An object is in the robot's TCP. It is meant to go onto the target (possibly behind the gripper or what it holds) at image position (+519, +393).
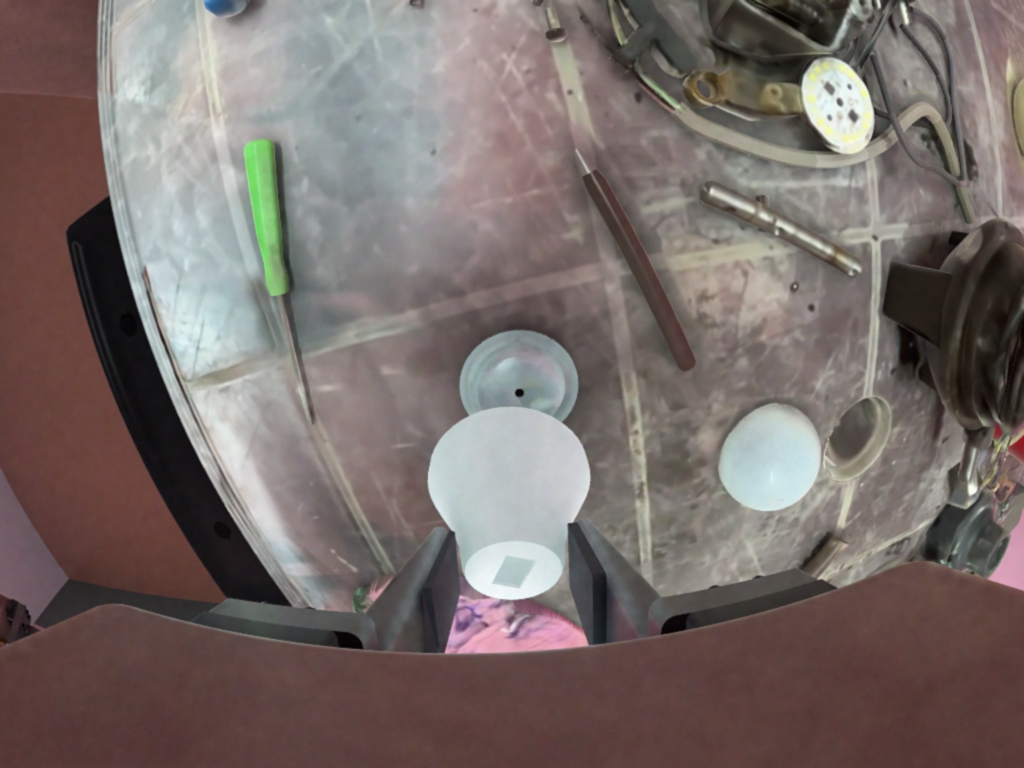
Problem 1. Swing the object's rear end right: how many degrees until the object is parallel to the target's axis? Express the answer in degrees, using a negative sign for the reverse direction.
-1
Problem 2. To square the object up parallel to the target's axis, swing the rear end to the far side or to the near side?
near side
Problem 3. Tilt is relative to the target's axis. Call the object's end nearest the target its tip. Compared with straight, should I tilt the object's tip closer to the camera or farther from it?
Farther from the camera.
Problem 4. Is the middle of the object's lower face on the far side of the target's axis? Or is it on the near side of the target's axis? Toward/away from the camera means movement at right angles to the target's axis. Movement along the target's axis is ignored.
far side
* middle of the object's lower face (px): [508, 472]
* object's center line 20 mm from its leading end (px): [510, 509]
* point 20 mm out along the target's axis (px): [521, 415]
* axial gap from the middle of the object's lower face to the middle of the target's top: 31 mm
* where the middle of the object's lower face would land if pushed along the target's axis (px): [508, 431]
